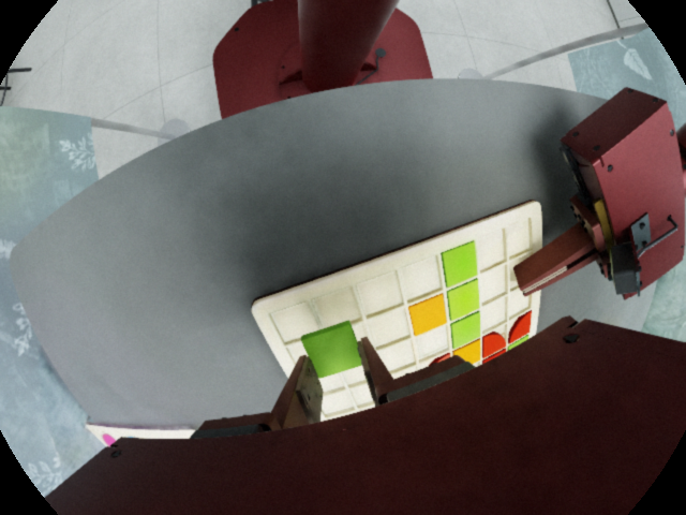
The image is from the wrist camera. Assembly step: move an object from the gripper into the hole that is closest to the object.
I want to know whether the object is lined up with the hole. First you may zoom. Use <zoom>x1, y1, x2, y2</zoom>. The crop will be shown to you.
<zoom>240, 240, 400, 400</zoom>
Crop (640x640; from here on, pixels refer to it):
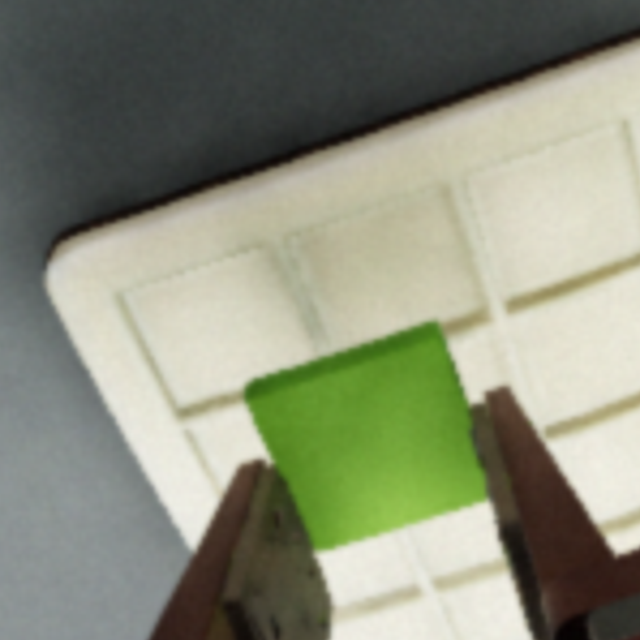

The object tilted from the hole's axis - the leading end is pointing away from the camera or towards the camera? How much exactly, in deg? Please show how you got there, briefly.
If it were straight, the object would be seen about 38° from end-on
It's seen about 30° from end-on
Its back end leans 38 - 30 = 8° towards the camera, so its leading end points away from the camera
=> Away, 8 degrees

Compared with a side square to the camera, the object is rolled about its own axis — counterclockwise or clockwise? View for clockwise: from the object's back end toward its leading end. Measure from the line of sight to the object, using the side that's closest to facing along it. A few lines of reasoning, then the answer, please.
Across its leading end, its midline runs from (281, 463) to (469, 402)
Square to the camera, that would run from (275, 442) to (473, 423)
So it's rolled about 15° counterclockwise
=> Counterclockwise

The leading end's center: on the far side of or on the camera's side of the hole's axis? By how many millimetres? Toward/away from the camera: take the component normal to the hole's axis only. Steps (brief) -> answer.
Leading end at (374, 434), hole at (392, 280)
Gap along the axis ≈ 34.6 mm
Pushed straight in, it lands at (354, 302)
Its miss has a component of 14.9 px away from the camera
Scale that way ≈ 5.43 px/mm
Offset = 14.9 / 5.43 = 2.7 mm
=> Far side, 2.7 mm

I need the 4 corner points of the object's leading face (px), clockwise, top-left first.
(243, 381), (437, 317), (498, 479), (316, 537)

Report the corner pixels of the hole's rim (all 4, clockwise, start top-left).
(283, 235), (450, 181), (494, 321), (338, 371)

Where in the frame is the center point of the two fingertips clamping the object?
(400, 506)
